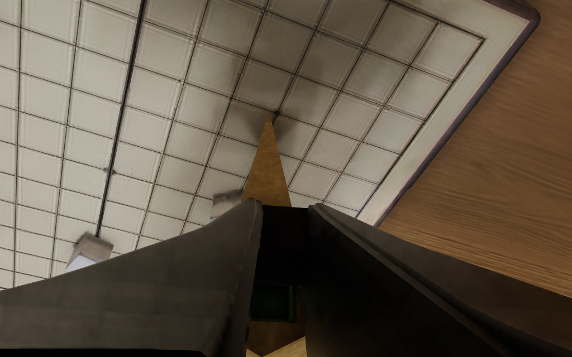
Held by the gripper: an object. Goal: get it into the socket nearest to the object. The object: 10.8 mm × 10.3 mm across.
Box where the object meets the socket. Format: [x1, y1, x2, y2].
[200, 200, 350, 350]
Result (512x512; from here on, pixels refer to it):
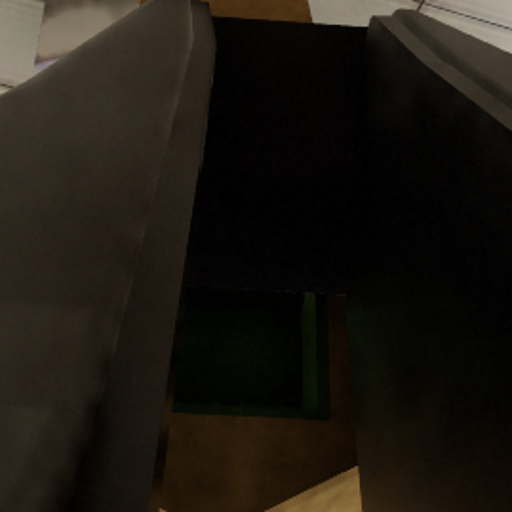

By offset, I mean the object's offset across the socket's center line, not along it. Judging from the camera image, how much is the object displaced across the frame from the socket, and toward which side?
1.8 mm toward the right

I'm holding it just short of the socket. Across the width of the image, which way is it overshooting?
To the right.

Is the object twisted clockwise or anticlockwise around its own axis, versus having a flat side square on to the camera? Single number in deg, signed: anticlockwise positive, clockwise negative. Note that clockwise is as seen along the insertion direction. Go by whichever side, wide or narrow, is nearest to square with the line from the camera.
8

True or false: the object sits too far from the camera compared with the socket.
True

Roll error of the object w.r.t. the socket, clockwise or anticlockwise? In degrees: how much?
0°

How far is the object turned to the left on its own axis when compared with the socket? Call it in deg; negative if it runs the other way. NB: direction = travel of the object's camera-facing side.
0
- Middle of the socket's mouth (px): [217, 319]
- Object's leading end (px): [263, 215]
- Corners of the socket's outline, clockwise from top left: [123, 236], [314, 247], [317, 409], [110, 398]
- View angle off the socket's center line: 35°
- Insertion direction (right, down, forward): [-0.11, 0.74, 0.67]
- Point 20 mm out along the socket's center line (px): [247, 86]
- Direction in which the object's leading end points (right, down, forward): [-0.11, 0.71, 0.69]
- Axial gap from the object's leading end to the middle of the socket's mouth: 4.4 mm
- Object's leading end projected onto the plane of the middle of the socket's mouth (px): [256, 261]
